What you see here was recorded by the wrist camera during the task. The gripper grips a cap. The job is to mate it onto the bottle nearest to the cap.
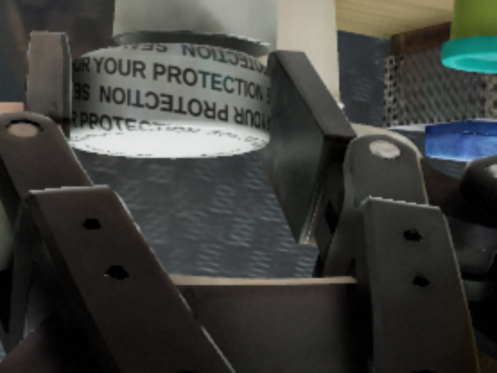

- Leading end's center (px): [166, 66]
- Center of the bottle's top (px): [194, 46]
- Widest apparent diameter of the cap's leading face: 201 px
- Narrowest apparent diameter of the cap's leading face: 47 px
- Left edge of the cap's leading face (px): [66, 66]
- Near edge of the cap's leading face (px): [166, 40]
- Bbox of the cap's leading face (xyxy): [66, 40, 267, 87]
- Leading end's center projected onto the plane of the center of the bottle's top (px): [168, 44]
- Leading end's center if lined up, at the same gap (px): [192, 68]
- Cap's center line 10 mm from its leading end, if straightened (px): [162, 118]
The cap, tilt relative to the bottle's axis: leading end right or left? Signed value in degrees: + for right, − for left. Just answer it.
-4.2
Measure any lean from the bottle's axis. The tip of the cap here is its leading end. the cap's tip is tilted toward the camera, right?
no
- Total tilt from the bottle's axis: 7.4°
